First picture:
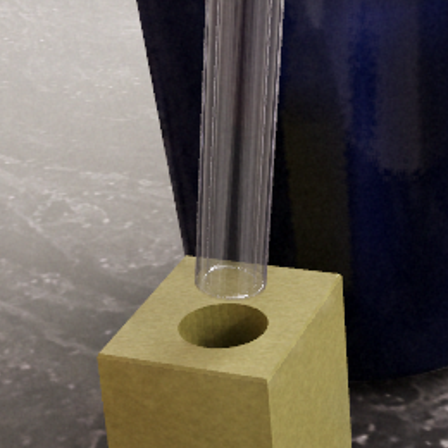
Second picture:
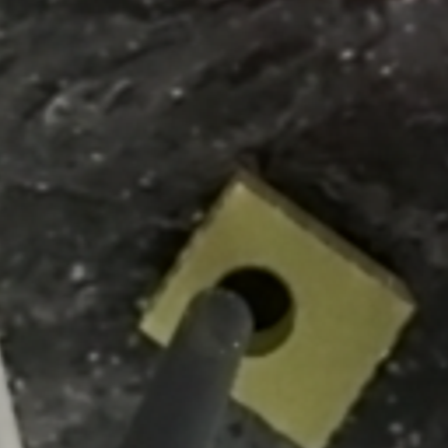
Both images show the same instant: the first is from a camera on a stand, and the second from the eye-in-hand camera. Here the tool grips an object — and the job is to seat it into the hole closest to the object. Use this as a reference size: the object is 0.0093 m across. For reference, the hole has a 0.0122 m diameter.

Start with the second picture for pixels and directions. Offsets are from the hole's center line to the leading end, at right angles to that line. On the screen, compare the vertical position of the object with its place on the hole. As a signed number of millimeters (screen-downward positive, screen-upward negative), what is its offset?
+0.7 mm

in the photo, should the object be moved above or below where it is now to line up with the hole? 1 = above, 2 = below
1

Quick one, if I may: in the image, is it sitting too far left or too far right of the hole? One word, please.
left

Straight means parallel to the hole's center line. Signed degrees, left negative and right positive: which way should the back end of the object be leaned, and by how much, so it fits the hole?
+4°

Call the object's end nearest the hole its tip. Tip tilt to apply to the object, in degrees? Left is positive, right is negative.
+4°

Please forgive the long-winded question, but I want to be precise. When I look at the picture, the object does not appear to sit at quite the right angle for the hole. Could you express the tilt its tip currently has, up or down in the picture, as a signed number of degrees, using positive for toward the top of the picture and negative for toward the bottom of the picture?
+6°

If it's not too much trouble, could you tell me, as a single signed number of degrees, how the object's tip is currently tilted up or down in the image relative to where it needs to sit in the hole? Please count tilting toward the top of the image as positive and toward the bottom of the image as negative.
+6°
